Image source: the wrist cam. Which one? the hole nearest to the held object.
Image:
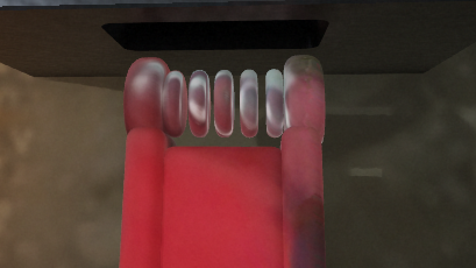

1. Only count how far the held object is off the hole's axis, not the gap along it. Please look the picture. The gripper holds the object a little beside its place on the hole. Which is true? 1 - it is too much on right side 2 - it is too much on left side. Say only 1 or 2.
1
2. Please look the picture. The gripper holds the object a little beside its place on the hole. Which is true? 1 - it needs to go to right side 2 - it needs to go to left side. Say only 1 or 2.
2
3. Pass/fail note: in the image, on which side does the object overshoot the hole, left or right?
Right
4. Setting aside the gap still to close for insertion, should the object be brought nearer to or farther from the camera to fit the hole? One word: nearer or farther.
nearer
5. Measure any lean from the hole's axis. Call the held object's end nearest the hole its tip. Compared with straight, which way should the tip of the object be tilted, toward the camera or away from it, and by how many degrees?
Toward the camera, 3.6°
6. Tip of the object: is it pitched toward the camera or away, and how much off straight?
Away, 3.6°
